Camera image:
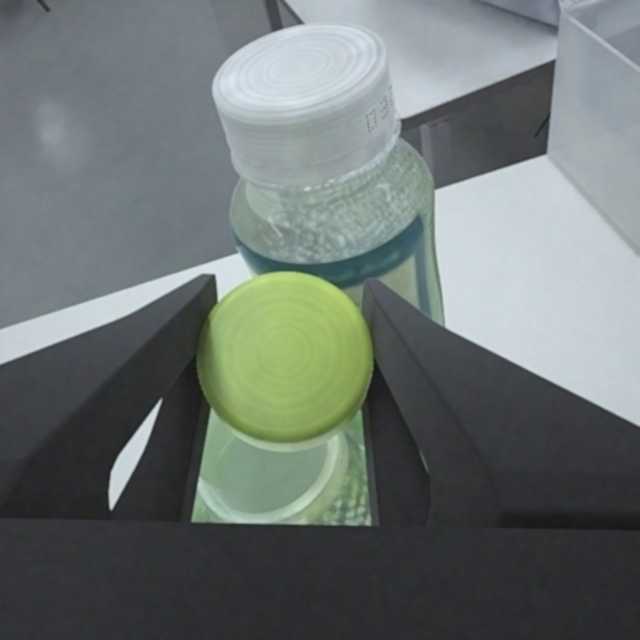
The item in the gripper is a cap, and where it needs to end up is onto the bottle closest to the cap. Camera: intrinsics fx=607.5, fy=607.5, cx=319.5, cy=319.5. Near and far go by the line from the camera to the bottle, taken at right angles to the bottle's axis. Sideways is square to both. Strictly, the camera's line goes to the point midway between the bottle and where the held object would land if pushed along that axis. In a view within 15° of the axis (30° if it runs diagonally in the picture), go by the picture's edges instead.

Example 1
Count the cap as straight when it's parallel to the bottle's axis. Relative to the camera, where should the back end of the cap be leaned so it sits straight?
Away from the camera
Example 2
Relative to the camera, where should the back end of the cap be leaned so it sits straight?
Away from the camera
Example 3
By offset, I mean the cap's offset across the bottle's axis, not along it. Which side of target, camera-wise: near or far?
Far.
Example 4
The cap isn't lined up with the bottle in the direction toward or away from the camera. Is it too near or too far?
Too far
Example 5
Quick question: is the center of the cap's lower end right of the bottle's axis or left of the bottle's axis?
Right
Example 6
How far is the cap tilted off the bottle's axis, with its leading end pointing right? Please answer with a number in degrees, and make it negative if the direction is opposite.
-1
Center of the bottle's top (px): (249, 425)
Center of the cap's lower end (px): (287, 368)
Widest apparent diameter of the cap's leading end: 166 px
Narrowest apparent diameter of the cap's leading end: 160 px
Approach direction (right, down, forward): [0.20, 0.63, 0.75]
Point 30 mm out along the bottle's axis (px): (192, 326)
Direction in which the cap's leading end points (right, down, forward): [-0.02, 0.30, 0.95]
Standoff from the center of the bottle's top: 0.77 cm
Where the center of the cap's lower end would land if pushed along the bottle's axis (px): (296, 390)
